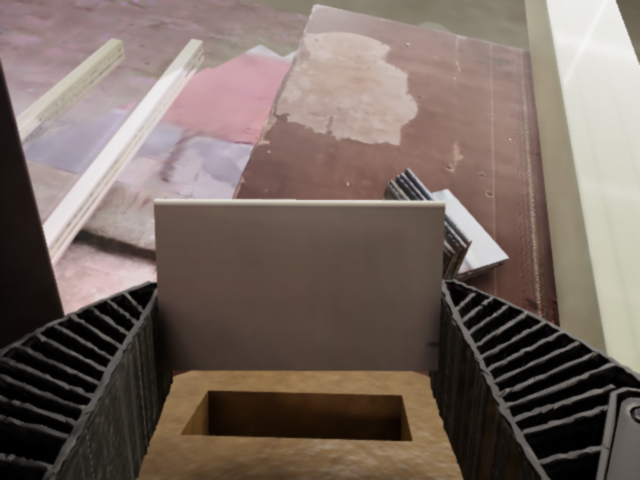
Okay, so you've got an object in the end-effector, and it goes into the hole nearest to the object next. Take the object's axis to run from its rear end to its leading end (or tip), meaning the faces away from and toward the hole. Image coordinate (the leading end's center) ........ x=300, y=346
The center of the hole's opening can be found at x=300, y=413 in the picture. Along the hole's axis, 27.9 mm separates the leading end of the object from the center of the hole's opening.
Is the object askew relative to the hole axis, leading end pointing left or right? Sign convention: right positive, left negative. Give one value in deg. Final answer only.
0
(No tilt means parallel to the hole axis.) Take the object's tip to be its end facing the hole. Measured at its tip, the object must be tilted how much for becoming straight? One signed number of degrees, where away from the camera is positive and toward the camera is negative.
-4°
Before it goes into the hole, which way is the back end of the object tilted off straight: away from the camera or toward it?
The back end is tilted 4° toward the camera.
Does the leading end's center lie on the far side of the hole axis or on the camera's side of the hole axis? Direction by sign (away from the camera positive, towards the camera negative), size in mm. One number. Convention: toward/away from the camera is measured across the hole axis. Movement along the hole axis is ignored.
-28
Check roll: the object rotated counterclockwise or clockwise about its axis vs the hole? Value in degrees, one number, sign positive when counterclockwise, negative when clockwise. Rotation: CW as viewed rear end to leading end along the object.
4
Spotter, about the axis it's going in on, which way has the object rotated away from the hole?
Counterclockwise
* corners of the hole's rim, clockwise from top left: x=208, y=390, x=401, y=395, x=412, y=441, x=179, y=434
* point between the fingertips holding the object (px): x=300, y=323
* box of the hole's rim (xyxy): [179, 390, 412, 441]
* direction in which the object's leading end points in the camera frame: [-0.01, 0.98, 0.18]
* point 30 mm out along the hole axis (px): x=300, y=309
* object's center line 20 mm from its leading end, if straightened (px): x=301, y=261
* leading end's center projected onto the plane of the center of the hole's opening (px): x=300, y=461
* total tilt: 4°
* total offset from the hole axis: 28 mm
